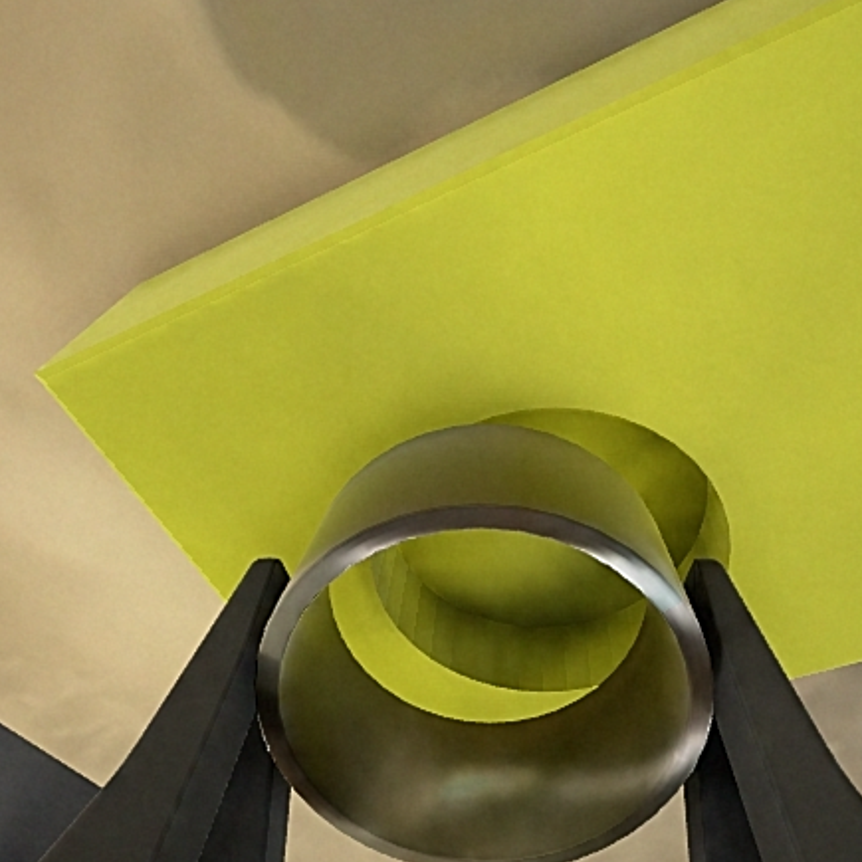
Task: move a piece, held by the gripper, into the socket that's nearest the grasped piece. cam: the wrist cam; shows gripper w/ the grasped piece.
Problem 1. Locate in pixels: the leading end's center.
(488, 595)
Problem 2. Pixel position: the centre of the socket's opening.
(548, 570)
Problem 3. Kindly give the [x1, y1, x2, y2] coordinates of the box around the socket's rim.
[370, 408, 730, 691]
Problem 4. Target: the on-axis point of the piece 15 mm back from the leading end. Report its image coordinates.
(486, 649)
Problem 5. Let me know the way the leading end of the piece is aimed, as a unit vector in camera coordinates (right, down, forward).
[0.02, -0.45, 0.89]
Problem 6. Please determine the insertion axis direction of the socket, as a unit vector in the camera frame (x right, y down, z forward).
[0.02, -0.61, 0.79]
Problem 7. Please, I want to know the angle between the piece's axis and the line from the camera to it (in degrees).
30
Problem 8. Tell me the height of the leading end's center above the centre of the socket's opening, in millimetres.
7
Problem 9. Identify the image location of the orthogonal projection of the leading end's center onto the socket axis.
(550, 599)
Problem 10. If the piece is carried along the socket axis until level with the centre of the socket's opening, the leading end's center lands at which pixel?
(489, 566)
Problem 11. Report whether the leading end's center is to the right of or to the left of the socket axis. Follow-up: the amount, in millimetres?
10 mm left
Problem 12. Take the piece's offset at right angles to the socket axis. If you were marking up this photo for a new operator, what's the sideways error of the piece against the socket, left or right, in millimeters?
Left, 10 mm
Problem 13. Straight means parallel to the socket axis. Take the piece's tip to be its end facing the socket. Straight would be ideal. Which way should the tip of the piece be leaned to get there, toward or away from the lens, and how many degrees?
Toward the lens, 11°
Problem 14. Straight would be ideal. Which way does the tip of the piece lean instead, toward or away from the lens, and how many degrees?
Away from the lens, 11°
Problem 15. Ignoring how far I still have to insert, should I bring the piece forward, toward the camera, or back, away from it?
I should bring it back.
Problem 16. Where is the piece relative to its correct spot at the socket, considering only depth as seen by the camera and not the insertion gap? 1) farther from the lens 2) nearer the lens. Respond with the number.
2
